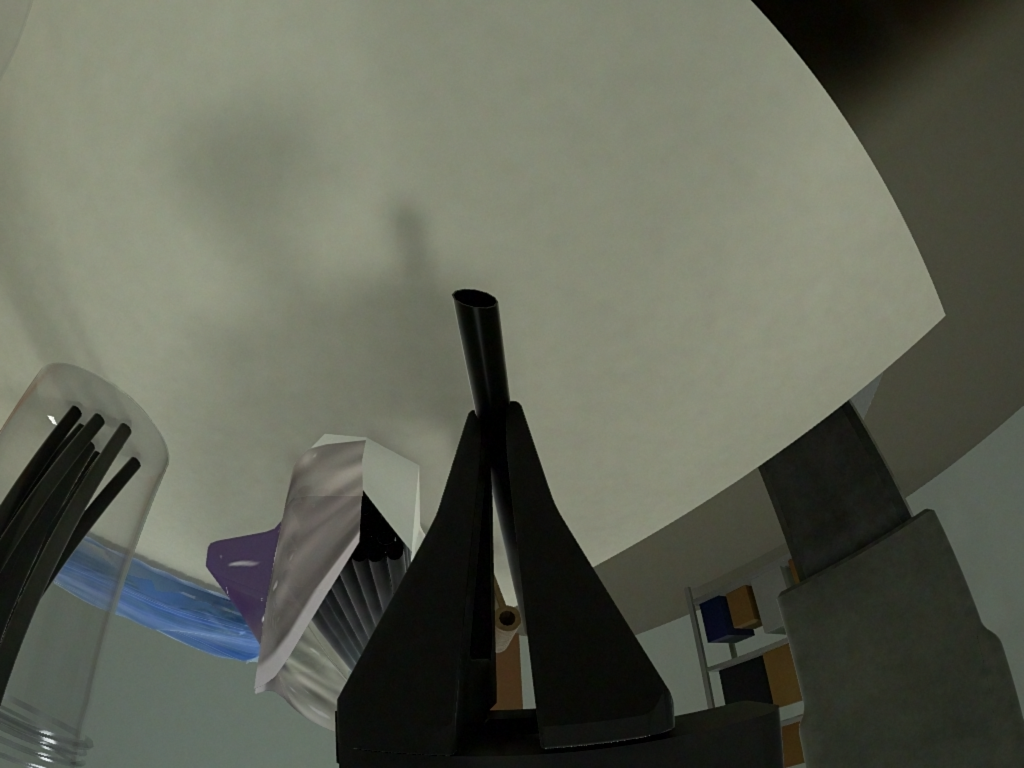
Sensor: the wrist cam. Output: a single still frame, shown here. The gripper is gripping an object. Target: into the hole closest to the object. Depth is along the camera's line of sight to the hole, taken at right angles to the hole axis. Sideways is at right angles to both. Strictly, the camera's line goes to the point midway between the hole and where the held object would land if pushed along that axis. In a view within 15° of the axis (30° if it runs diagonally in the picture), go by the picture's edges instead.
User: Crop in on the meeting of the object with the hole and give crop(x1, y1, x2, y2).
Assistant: crop(480, 570, 580, 670)
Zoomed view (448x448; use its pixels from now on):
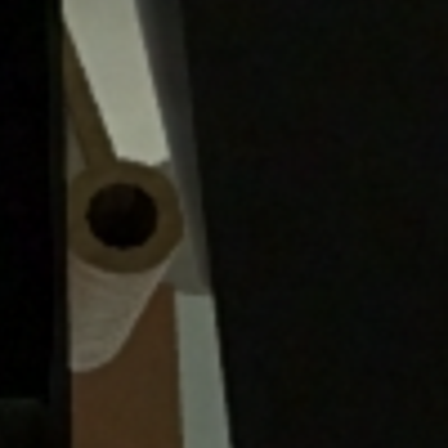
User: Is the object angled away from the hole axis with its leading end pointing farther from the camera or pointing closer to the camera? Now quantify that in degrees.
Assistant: Hard to tell from this view: probably between 13° closer and 41° farther. I'd look again from closer, or from another side.
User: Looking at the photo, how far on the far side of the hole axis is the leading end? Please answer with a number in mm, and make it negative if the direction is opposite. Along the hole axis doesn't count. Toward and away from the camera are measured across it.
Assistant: -2.1
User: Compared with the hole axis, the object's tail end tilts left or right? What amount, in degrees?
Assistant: Can't tell exactly from this view: probably between 49° left and 4° right. A closer look or another angle would help.
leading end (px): (228,265)
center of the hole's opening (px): (122,215)
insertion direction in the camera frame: [-0.14, 0.71, 0.69]
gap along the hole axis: 8.0 mm
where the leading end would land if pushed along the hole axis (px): (218,280)
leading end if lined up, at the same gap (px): (130,198)
